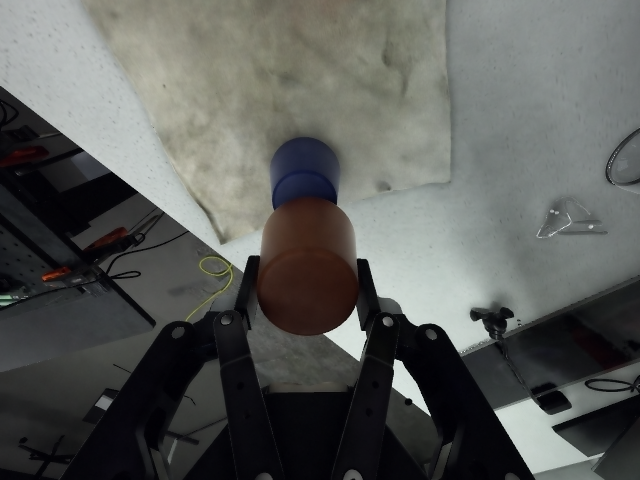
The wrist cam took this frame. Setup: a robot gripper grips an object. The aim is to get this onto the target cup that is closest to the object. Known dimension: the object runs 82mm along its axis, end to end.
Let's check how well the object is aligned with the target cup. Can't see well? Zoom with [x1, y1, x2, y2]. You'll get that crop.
[170, 180, 460, 470]
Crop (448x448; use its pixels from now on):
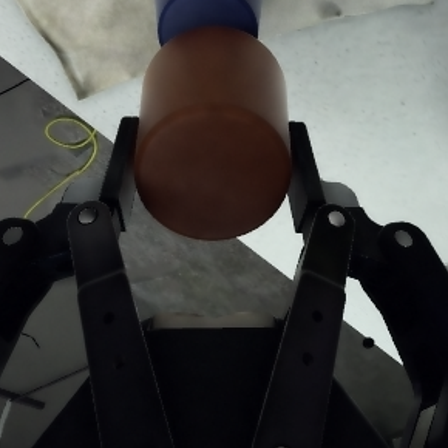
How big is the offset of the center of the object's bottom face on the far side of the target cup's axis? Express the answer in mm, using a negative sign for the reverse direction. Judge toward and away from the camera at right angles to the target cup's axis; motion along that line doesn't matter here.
30.9
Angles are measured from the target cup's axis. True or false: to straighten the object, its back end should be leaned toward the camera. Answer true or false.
false
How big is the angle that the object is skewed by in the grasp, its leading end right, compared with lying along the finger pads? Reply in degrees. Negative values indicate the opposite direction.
1
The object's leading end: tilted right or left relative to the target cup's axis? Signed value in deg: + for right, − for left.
1
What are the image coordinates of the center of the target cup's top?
(208, 35)
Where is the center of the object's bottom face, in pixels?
(214, 96)
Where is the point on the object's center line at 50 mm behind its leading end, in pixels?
(214, 137)
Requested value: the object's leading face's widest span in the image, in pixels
142 px
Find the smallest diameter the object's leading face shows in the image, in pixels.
134 px
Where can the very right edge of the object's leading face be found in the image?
(285, 97)
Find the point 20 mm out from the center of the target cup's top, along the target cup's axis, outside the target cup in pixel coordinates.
(208, 51)
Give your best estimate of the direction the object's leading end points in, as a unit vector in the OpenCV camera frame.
[-0.04, -0.33, 0.94]
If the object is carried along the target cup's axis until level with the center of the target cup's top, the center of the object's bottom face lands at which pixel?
(214, 86)
